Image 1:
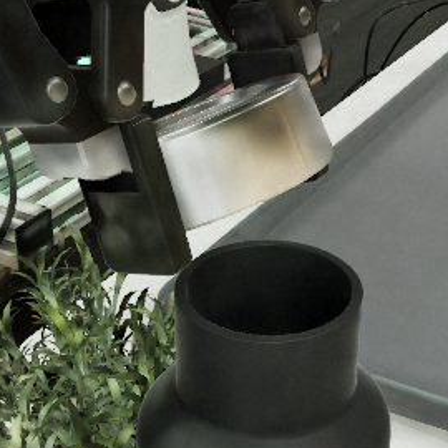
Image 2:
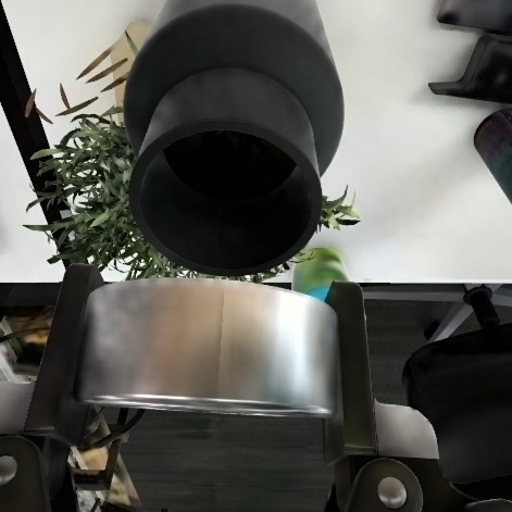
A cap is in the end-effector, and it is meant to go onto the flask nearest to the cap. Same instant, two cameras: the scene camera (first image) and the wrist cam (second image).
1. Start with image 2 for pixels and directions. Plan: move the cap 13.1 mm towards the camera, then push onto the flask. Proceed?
No. Tilt the cap's tail end 29 degrees towards the camera, pivoting on its leading end. Then make that move, and push it straight on.
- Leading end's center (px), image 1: (232,194)
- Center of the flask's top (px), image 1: (270,286)
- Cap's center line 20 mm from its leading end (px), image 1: (200,122)
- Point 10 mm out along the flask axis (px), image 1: (271,254)
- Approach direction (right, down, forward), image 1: [-0.11, 0.86, 0.49]
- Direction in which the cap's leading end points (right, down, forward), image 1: [0.34, 0.90, 0.27]
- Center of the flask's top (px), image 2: (225,208)
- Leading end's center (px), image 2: (213,310)
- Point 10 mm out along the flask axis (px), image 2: (222,233)
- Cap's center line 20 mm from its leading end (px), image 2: (206,398)
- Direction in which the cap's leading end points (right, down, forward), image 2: [0.05, -0.94, 0.33]
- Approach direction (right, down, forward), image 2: [0.03, -0.66, 0.75]
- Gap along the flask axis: 22.9 mm
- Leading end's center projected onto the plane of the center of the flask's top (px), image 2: (220,247)
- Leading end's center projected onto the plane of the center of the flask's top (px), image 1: (231,269)
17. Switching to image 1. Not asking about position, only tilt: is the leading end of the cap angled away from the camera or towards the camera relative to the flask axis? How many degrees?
Towards, 17 degrees
